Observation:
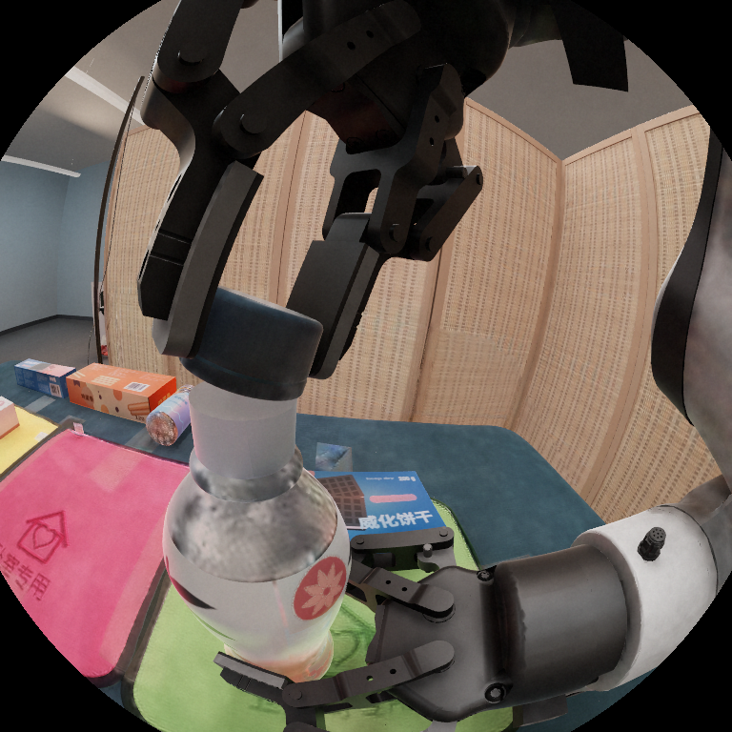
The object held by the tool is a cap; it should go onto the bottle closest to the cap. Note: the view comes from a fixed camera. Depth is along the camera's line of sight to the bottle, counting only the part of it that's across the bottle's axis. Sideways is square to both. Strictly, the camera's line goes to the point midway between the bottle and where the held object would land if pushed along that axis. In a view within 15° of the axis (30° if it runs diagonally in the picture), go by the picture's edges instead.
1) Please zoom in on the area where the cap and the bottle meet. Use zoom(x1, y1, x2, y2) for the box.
zoom(140, 260, 370, 490)
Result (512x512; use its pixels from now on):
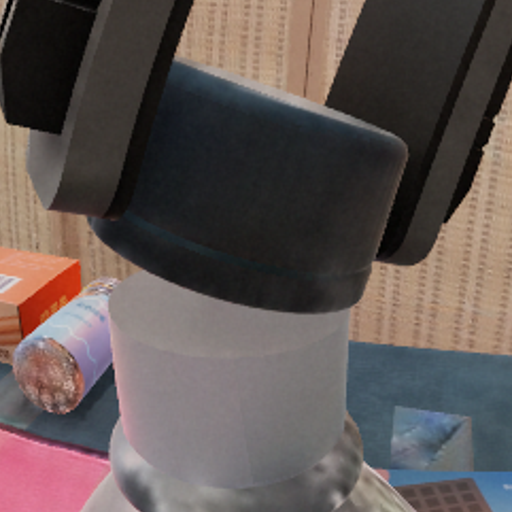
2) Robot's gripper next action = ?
Tilt the cap's tail end 16 deg to the left and 3 deg toward the viewer, pivoting on its bottom. Move the cap 1.5 mm toward the viewer. Then push it straight on.
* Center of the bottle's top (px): (228, 296)
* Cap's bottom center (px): (224, 249)
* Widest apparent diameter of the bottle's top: 241 px
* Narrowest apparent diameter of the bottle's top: 105 px
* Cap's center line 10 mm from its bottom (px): (252, 161)
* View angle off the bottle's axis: 66 deg
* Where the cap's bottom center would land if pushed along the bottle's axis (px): (224, 291)
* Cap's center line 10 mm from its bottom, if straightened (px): (227, 158)
